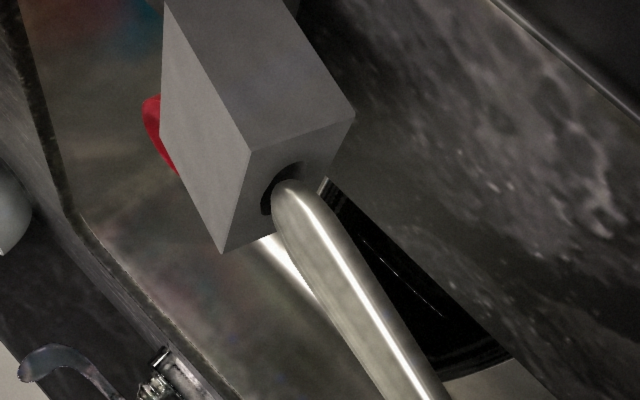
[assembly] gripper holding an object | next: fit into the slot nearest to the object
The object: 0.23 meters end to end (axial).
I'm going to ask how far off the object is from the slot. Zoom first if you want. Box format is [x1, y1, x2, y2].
[150, 50, 500, 400]
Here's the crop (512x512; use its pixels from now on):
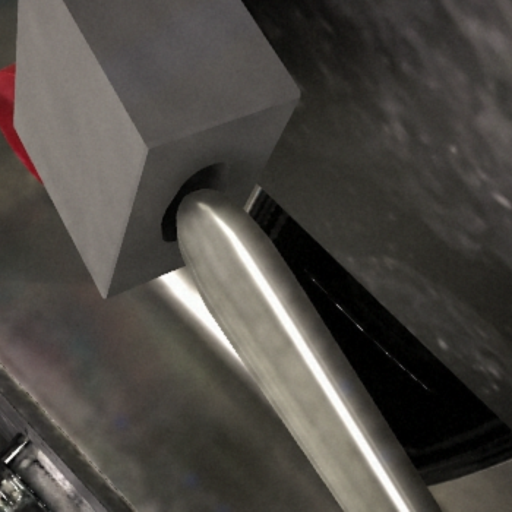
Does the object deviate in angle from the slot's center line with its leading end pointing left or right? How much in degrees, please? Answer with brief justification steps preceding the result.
Leading end at (185, 197)
30 mm back along its center line: (309, 385)
If it were straight, that would be at (297, 391)
The difference has a component of 13.4 px right
At about 7.96 px/mm, that's 13.4 / 7.96 = 1.7 mm
Its rear end leans asin(1.7 / 30) = 3° that way, so its leading end points left
=> 3° left
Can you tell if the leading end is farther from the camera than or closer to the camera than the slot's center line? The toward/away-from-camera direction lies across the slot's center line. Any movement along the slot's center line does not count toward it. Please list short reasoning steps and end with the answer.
Leading end at (185, 197), slot at (194, 204)
Gap along the axis ≈ 1.7 mm
Pushed straight in, it lands at (179, 187)
Its miss has a component of 22.2 px closer to the camera
Scale that way ≈ 2.55 px/mm
Offset = 22.2 / 2.55 = 8.7 mm
=> closer
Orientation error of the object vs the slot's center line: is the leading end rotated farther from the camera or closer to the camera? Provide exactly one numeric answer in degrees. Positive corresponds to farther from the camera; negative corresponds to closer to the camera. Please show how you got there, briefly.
Leading end at (185, 197)
30 mm back along its center line: (309, 385)
If it were straight, that would be at (297, 391)
The difference has a component of 1.0 px farther from the camera
At about 0.93 px/mm, that's 1.0 / 0.93 = 1.1 mm
Its rear end leans asin(1.1 / 30) = 2° that way, so its leading end points closer to the camera
=> -2
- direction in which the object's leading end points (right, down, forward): [-0.54, -0.80, 0.27]
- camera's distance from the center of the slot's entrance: 12.8 cm
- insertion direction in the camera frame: [-0.49, -0.82, 0.30]
